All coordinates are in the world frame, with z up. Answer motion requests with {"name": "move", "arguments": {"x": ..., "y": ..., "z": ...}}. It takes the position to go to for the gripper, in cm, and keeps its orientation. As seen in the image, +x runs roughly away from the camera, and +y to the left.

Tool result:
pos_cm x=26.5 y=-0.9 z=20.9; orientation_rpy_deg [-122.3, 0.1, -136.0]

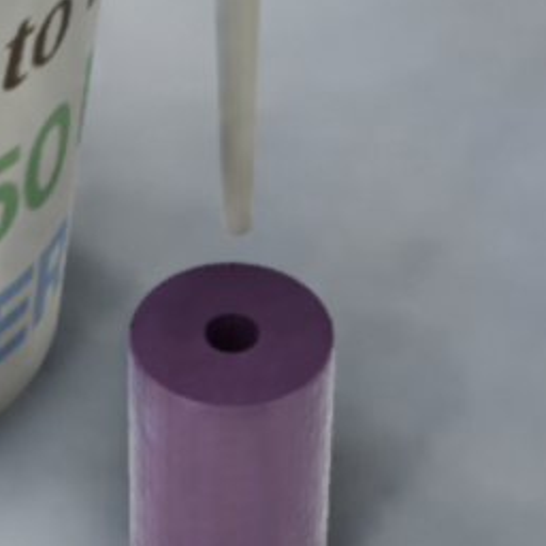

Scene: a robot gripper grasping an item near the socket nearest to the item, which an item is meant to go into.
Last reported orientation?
[-122.3, 0.1, -136.0]
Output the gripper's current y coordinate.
-0.9 cm
